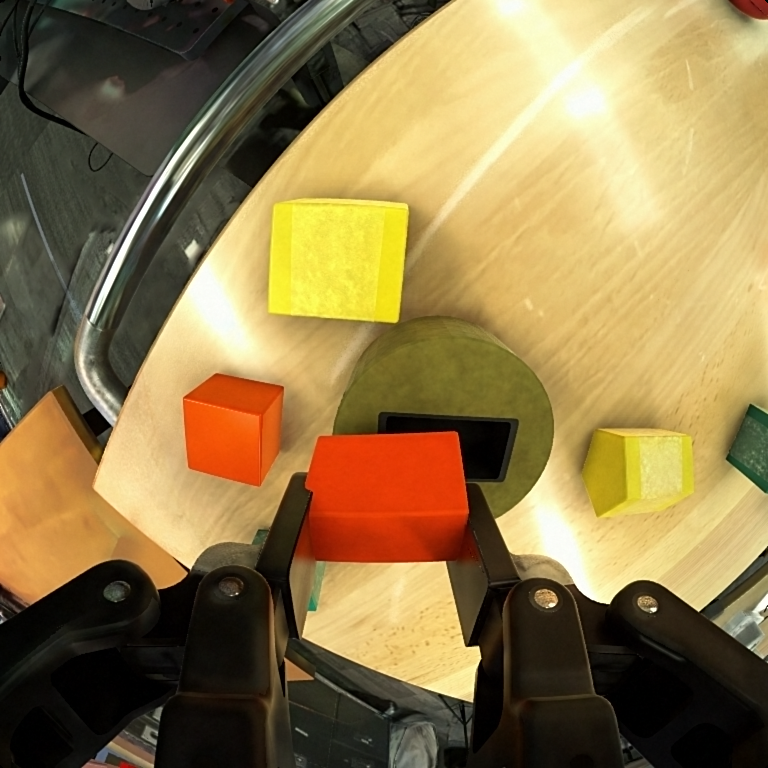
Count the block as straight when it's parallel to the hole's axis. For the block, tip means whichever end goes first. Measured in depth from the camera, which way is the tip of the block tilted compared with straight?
Toward the camera
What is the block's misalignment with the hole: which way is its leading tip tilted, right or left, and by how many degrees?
Right, 3 degrees
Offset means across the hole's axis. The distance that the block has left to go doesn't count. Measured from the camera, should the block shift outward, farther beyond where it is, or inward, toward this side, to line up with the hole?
Outward
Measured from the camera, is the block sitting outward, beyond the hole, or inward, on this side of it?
Inward
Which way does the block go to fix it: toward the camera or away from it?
Away from the camera, 6.6 mm.
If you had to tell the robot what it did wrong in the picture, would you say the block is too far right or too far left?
I'd say it's too far left.
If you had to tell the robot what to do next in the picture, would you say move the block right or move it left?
I'd say move it right.
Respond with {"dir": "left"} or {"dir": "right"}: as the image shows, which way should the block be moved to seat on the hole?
{"dir": "right"}
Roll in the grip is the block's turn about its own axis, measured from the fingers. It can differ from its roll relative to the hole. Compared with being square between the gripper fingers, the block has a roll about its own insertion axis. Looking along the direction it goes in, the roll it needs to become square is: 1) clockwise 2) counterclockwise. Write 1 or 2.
1
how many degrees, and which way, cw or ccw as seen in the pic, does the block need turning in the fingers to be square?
9° cw
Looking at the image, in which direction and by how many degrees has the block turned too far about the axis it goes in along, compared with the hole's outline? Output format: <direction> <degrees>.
counterclockwise 7
